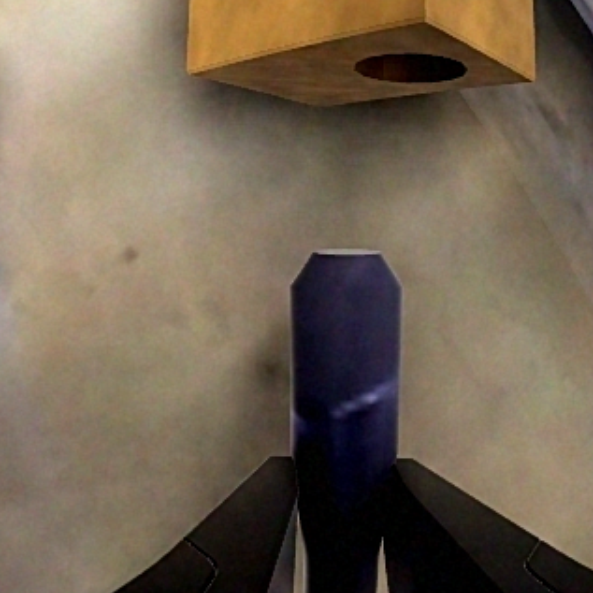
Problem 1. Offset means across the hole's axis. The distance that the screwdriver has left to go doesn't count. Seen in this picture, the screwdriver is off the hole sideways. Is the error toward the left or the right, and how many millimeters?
Toward the left, 9 mm
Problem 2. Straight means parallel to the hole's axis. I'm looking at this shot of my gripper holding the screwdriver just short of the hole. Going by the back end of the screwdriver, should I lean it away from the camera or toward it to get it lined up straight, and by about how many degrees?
Toward the camera, 6°
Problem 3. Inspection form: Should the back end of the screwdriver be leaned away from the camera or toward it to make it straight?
The back end should be leaned 6° toward the camera.
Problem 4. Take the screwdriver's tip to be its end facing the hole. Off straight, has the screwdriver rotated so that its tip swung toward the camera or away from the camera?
Toward the camera
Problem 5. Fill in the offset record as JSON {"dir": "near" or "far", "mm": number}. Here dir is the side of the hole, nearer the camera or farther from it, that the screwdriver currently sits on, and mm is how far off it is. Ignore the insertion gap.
{"dir": "near", "mm": 5}
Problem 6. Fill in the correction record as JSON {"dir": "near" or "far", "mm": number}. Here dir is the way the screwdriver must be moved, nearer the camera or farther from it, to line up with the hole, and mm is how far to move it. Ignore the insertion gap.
{"dir": "far", "mm": 5}
